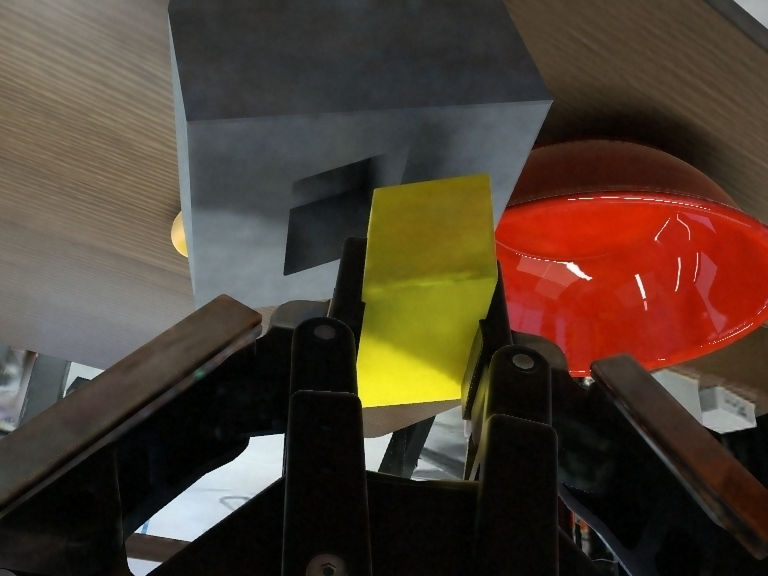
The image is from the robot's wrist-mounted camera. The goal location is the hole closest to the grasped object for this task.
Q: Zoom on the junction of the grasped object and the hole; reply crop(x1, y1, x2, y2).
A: crop(140, 50, 580, 490)
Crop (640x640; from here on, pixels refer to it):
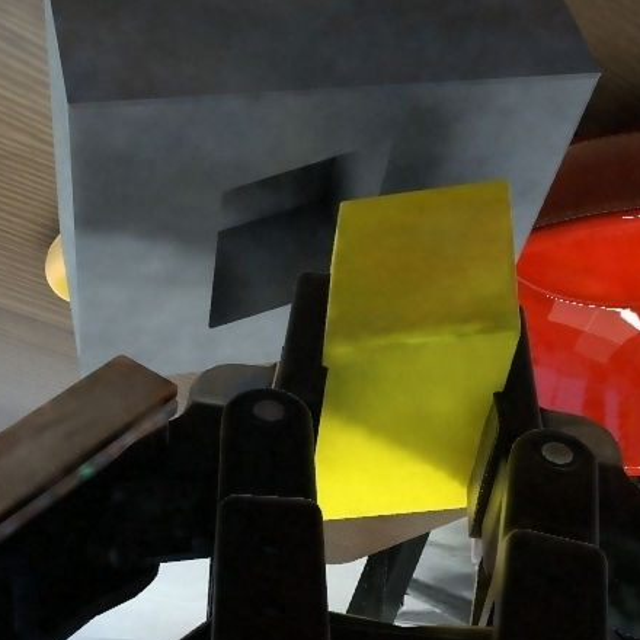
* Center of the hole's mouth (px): (293, 241)
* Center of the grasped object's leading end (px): (405, 280)
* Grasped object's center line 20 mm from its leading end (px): (400, 356)
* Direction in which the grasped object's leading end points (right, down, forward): [0.07, -0.67, 0.74]
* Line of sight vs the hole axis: 53.0°
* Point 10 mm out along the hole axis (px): (306, 284)
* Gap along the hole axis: 0.0148 m
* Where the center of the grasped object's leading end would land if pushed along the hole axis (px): (383, 216)
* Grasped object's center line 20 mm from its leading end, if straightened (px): (437, 374)
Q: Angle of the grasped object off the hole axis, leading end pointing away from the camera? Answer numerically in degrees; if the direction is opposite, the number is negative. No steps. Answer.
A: 19.3
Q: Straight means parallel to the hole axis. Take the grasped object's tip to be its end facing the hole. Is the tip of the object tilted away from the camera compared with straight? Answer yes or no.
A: yes
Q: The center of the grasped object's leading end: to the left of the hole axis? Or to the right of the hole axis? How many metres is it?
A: Right, 0.0170 m
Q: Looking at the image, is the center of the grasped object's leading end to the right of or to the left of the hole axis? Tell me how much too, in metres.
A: Right, 0.0170 m
